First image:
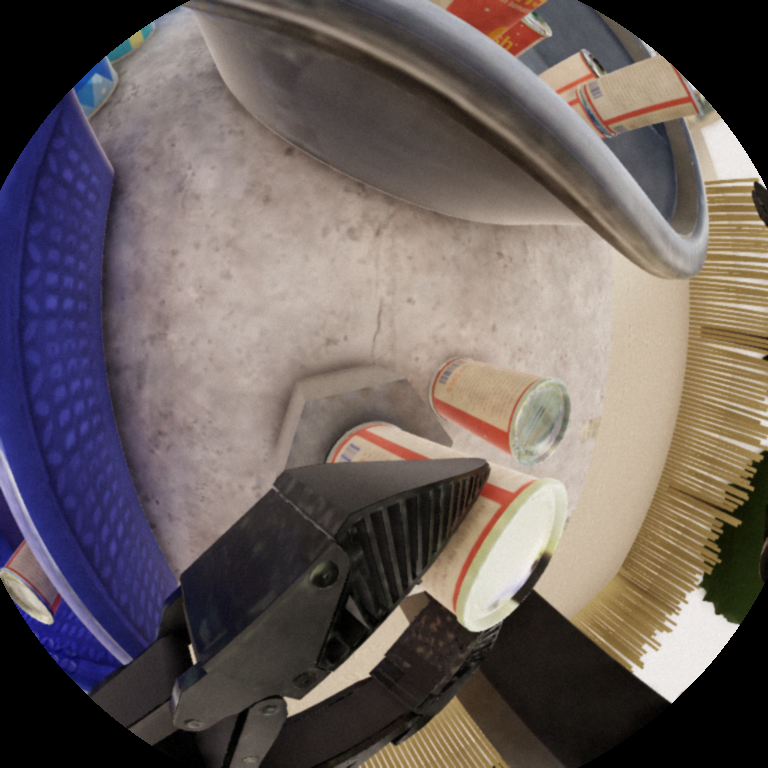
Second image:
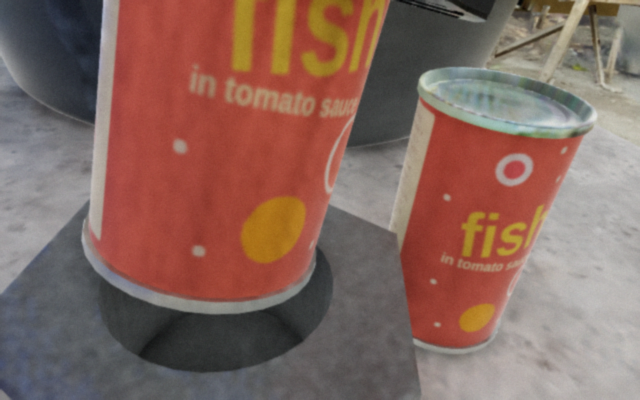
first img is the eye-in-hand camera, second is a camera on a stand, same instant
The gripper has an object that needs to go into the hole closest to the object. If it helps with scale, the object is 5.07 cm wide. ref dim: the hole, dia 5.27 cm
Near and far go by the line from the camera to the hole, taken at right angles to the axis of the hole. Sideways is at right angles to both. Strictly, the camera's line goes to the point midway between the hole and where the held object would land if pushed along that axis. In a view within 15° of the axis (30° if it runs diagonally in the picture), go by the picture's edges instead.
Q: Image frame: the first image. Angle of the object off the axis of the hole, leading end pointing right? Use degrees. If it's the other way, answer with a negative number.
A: -13
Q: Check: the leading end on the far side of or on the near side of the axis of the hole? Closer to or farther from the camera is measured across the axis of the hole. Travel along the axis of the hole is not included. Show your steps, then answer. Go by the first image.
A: The first image: leading end at (371, 471), hole at (371, 469)
The second image: leading end at (206, 241), hole at (222, 275)
Let g be the gap along the axis, d the offset away from the first image's camera, and s the offset to the right in the first image
s ≈ -0.7 mm
In the first image it looks 0.6 mm out along the axis: 0.55 g + 0.83 d = 0.6
In the second image it looks 7.9 mm out along the axis: 0.74 g - 0.54 d + 0.4 s = 7.9
Solving: g = 7.8 mm, d = -4.5 mm
Final answer: Near side
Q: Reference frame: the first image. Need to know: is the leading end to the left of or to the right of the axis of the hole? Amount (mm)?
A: 0.7 mm left
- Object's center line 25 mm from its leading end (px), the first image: (400, 490)
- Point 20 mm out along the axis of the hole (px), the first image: (385, 488)
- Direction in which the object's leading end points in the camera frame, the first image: [-0.53, -0.09, 0.84]
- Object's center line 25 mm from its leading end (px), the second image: (226, 139)
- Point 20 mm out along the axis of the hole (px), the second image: (220, 204)
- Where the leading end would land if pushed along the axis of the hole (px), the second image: (208, 266)
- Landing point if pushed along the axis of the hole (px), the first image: (366, 464)
